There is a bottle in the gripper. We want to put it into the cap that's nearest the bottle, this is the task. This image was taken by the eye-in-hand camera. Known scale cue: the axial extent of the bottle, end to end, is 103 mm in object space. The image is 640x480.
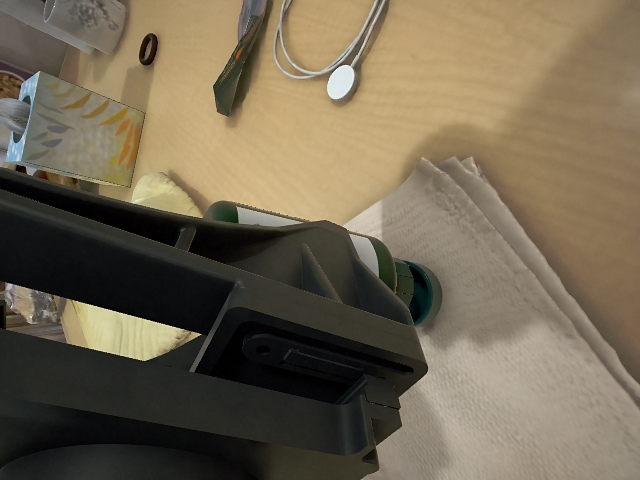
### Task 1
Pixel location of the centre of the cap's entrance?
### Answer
[399, 294]
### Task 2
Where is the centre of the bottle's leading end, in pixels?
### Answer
[392, 288]
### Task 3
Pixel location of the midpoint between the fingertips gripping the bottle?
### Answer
[307, 265]
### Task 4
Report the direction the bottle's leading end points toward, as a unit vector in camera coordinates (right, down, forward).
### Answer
[0.86, 0.18, 0.47]
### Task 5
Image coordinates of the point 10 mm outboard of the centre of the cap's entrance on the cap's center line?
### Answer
[390, 293]
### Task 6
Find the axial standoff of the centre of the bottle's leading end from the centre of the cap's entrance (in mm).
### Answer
8.8
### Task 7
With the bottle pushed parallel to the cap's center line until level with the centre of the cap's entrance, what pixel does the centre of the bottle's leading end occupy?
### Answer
[399, 288]
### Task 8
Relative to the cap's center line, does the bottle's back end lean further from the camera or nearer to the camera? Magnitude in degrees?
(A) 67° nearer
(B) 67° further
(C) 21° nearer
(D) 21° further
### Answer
D
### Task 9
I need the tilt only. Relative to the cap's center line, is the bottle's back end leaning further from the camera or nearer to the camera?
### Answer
further
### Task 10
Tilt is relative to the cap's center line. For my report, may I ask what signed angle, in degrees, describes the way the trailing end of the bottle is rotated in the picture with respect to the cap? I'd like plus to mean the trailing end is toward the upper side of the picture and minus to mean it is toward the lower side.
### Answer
+4°
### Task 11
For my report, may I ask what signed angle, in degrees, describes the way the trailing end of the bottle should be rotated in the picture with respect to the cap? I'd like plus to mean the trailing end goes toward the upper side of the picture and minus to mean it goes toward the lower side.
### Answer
-4°
